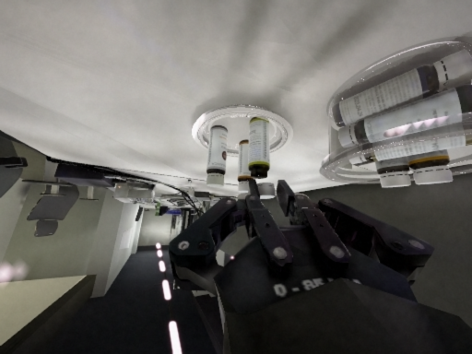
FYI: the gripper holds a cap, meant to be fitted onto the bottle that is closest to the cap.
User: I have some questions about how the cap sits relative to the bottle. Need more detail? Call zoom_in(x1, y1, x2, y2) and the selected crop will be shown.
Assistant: zoom_in(220, 140, 320, 240)
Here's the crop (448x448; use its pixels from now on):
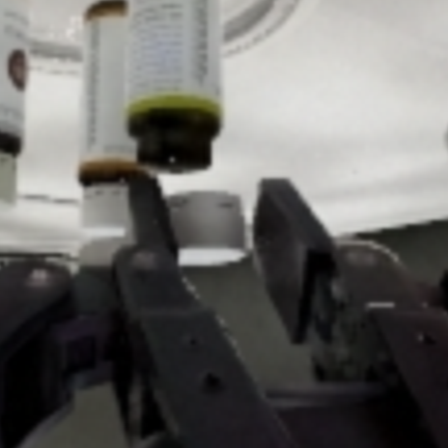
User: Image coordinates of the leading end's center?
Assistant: (198, 202)
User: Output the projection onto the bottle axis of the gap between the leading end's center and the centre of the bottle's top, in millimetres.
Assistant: 8.9 mm
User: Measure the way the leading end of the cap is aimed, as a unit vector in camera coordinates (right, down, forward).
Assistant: [0.01, -0.95, 0.31]
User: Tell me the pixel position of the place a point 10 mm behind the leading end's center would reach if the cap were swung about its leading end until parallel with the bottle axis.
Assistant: (198, 242)
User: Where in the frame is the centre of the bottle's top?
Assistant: (173, 164)
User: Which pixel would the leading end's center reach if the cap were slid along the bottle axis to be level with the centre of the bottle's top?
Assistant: (198, 166)
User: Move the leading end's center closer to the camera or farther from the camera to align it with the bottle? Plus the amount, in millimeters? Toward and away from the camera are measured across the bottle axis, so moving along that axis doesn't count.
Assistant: Unclear from this view: somewhere between 8.0 mm closer and 9.0 mm farther. I'd look again from closer, or from another side.
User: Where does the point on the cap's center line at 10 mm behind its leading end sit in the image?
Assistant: (200, 242)
